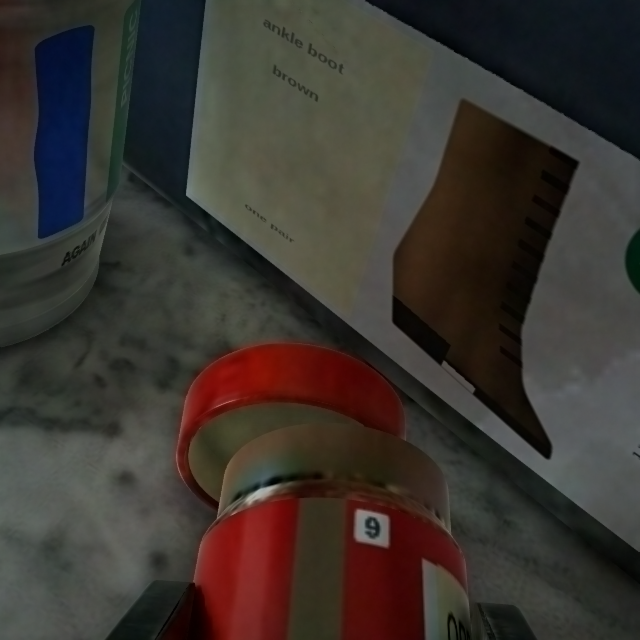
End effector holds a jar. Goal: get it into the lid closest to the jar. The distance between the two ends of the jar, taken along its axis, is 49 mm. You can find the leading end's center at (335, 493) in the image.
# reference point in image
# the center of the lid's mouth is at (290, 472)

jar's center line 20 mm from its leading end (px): (329, 599)
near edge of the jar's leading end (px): (342, 422)
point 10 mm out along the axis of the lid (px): (286, 518)
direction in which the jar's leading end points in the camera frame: [0.06, -0.69, 0.72]
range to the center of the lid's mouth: 14.8 cm
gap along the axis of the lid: 6.4 mm
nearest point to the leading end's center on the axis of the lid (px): (287, 501)
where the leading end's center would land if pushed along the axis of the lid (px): (336, 464)
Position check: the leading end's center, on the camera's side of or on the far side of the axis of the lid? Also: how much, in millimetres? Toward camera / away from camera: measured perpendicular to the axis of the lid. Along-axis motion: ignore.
camera's side, 3.5 mm
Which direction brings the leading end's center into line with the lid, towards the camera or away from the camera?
away
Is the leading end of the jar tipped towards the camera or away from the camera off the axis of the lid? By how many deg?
towards, 1°
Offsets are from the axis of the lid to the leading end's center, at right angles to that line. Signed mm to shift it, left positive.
8.5 mm
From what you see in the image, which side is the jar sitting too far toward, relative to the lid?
The right
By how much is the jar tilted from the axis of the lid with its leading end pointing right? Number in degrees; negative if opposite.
1
